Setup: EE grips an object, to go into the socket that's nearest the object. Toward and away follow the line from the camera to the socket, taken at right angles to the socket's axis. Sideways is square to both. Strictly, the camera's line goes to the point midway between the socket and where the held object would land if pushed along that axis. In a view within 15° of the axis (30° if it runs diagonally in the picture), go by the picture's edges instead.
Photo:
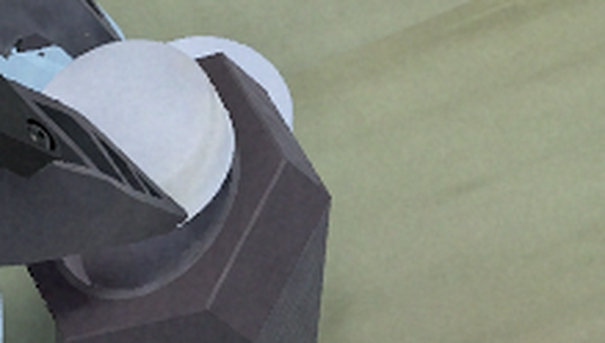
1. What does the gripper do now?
Tilt the object's rear end 13° down in the image and 7° away from the camera, pivoting on its leading end. Shift the object 4.4 mm down in the image. Then push it straight in.
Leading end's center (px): [140, 159]
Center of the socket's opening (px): [142, 194]
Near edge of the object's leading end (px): [202, 210]
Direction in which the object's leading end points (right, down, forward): [0.30, 0.55, 0.78]
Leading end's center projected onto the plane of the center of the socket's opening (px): [157, 172]
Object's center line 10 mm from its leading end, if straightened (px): [107, 132]
